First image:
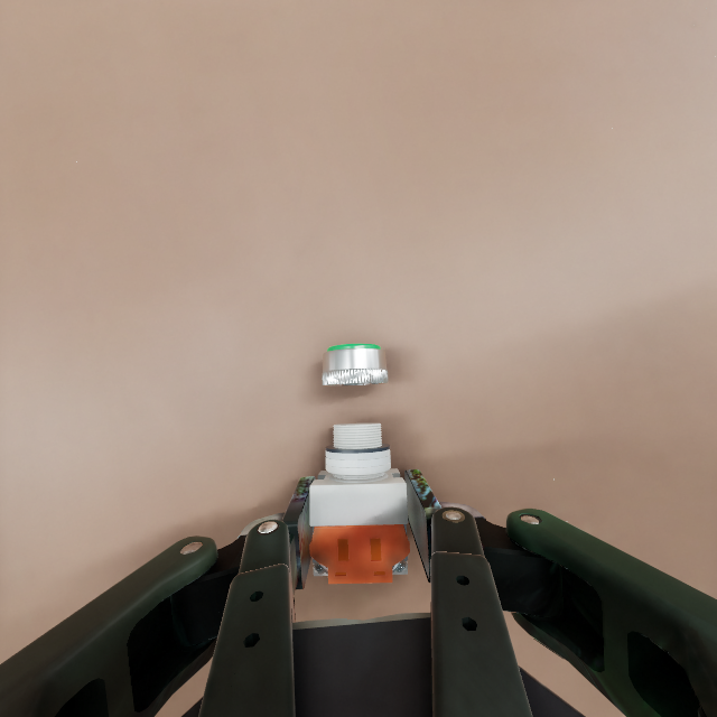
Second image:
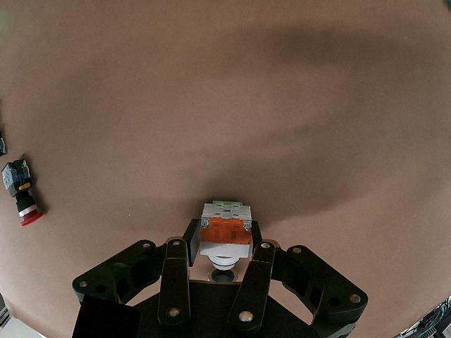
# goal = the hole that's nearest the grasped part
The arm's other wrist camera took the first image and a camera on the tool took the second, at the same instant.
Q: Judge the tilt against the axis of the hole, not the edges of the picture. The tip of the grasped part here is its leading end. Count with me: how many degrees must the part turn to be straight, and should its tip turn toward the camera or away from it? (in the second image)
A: 4 degrees, toward the camera.

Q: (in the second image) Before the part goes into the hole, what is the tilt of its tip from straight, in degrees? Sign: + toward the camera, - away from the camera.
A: -4°
